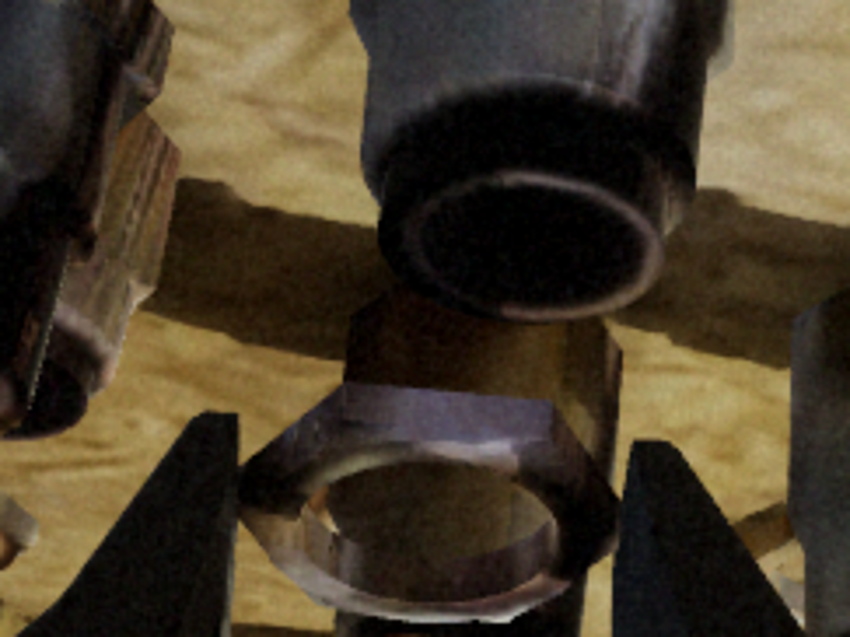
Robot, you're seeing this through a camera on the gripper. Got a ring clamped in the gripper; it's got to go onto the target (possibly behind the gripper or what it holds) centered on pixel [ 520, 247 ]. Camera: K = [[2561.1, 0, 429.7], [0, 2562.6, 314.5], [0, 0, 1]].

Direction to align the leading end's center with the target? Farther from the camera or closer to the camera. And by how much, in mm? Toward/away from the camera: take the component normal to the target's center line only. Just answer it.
11 mm closer
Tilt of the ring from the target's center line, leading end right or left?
left
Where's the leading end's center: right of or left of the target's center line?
left
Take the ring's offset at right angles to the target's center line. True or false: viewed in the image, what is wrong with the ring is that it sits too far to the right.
False
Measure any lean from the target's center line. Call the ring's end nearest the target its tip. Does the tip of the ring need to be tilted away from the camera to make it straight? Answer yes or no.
no
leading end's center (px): [430, 489]
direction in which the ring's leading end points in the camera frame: [0.04, -0.80, 0.60]
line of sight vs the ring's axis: 57°
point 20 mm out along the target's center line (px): [497, 487]
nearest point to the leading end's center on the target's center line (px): [503, 423]
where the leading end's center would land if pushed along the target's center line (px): [449, 319]
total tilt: 6°
